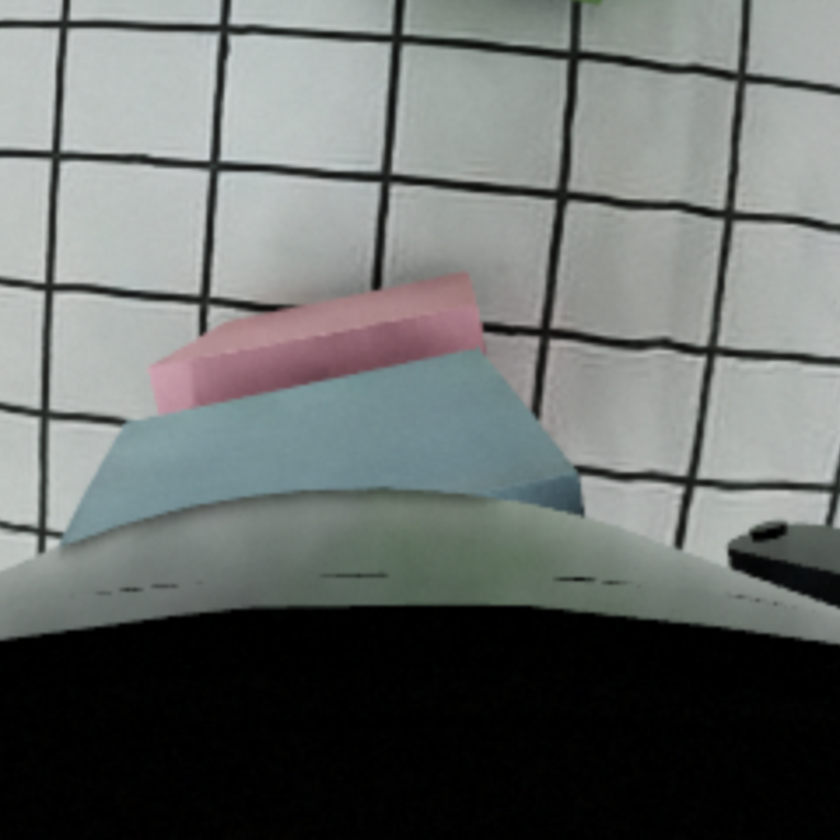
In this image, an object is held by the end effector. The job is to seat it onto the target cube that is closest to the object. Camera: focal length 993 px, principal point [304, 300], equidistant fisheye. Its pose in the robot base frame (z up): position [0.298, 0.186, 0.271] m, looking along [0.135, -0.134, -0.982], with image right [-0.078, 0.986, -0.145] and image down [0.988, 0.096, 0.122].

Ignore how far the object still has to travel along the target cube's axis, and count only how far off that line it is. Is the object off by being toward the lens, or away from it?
Away from the lens, 7 mm.
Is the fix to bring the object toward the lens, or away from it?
Toward the lens, 7 mm.
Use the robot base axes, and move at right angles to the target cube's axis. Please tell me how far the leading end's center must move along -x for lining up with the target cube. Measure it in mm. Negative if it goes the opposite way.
7
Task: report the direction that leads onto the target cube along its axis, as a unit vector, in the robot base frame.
[0.00, 0.00, -1.00]
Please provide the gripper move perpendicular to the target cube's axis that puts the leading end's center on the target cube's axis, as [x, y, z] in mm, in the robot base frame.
[-7.3, -1.0, 0.0]
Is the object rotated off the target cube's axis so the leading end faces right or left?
Left
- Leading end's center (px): [336, 550]
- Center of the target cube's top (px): [341, 496]
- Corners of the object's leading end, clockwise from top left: [122, 419], [477, 345], [528, 659], [210, 721]
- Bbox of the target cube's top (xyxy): [144, 301, 534, 661]
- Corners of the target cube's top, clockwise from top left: [144, 366], [478, 301], [534, 616], [219, 661]
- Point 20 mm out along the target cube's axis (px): [330, 528]
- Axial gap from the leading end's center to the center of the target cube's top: 13 mm
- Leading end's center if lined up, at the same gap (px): [334, 516]
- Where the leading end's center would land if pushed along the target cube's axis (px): [343, 528]
